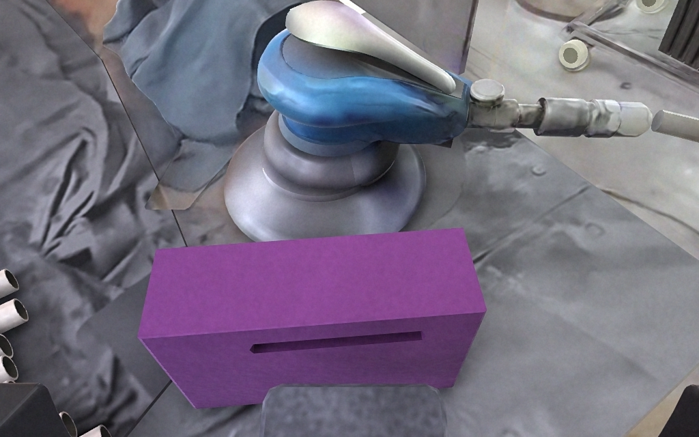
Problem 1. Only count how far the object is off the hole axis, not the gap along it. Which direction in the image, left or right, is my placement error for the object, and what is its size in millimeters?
Right, 4.1 mm
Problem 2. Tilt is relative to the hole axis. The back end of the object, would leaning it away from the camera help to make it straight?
No
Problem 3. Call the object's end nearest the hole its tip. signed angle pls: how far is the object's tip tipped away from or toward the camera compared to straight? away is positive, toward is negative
-3°
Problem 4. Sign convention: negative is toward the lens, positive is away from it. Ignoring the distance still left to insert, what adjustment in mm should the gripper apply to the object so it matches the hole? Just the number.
-2.0
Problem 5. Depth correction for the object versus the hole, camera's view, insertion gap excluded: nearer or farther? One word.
nearer
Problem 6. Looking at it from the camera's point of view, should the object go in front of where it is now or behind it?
front
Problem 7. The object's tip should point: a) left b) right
a
